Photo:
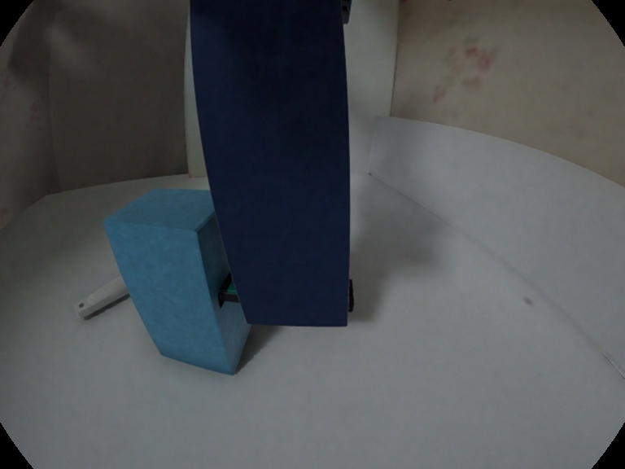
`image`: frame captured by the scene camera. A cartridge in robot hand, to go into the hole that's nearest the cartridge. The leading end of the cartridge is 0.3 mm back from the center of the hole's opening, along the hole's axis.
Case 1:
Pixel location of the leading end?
(225, 284)
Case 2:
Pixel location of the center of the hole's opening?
(225, 289)
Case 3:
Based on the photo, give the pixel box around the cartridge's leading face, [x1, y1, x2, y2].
[218, 270, 232, 300]
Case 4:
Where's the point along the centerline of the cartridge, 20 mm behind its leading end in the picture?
(289, 291)
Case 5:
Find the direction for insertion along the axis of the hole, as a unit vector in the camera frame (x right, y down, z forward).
[-0.99, -0.09, 0.05]
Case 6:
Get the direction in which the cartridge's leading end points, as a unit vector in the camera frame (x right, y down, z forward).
[-1.00, -0.06, 0.06]
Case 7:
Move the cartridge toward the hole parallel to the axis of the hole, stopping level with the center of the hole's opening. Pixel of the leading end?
(224, 284)
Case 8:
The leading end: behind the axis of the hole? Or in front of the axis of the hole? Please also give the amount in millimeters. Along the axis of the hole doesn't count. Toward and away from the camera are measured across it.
1.8 mm in front
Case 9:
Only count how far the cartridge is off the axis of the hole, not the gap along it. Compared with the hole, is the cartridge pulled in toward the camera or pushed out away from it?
Pulled in
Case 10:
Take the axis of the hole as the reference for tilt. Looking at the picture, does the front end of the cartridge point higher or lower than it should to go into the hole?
lower
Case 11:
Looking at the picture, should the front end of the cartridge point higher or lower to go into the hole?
higher
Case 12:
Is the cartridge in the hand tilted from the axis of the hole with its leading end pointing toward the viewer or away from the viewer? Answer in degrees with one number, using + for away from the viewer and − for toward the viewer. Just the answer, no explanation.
1.1
